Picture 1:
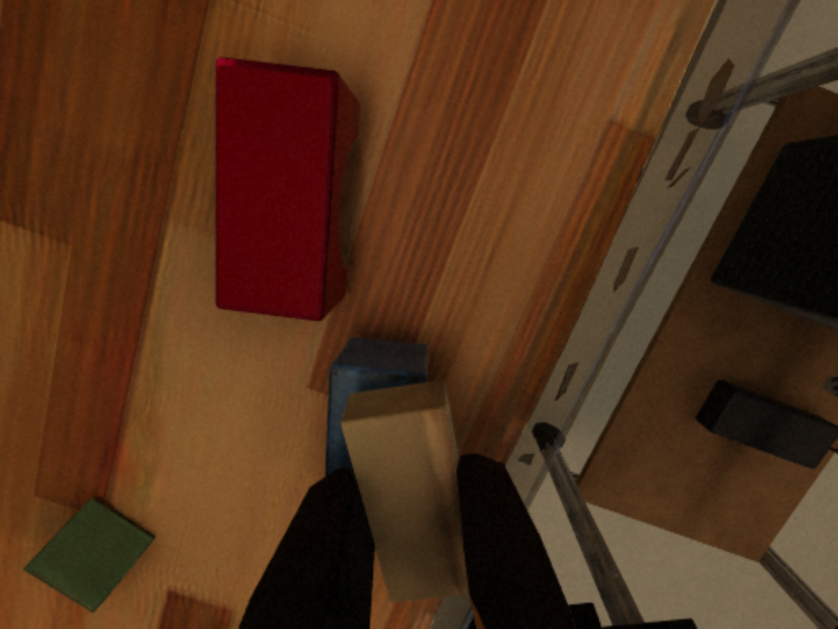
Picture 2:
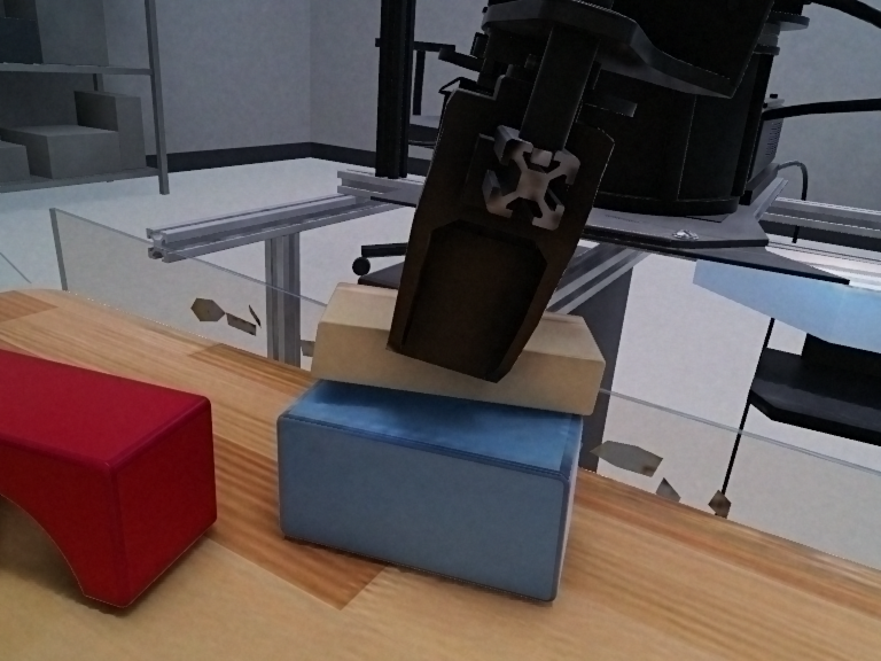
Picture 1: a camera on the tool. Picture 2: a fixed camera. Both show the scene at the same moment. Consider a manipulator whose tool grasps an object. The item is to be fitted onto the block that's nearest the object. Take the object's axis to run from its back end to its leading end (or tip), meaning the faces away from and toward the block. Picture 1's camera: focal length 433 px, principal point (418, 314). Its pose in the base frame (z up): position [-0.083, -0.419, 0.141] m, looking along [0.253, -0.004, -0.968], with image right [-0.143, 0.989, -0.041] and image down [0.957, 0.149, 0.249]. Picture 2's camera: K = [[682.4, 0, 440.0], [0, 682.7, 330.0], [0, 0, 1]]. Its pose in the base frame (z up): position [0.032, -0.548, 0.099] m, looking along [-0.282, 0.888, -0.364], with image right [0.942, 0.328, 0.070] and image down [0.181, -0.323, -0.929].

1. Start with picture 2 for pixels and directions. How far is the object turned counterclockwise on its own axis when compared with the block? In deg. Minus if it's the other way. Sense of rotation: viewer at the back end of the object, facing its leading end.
+16

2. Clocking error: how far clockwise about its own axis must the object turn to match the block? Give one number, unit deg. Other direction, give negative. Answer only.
+16

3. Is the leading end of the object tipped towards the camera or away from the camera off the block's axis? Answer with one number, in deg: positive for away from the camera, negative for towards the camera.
+1

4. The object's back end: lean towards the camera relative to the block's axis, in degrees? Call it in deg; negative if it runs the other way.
+1

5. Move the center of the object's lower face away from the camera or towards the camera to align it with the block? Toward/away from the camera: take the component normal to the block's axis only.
towards

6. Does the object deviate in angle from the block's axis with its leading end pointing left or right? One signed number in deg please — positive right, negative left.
-4

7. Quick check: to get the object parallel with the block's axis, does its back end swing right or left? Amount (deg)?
left, 4°

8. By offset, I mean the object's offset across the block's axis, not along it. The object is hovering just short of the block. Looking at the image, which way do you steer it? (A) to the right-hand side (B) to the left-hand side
B

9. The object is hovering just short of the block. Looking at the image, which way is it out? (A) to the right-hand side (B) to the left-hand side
A
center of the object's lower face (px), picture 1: (417, 478)
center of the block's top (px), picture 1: (370, 467)
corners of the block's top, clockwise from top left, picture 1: (327, 367), (428, 377), (409, 556), (320, 547)
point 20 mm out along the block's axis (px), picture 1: (358, 515)
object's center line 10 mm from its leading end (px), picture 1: (415, 504)
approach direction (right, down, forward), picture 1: [0.04, -0.25, 0.97]
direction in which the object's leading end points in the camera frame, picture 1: [0.04, -0.32, 0.95]
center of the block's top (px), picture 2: (435, 412)
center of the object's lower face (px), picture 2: (451, 371)
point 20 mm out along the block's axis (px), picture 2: (441, 323)
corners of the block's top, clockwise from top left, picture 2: (274, 414), (332, 362), (584, 410), (570, 478)
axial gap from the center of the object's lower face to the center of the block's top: 4 mm
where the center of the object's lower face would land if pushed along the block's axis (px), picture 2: (450, 385)
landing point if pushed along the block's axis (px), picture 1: (418, 471)
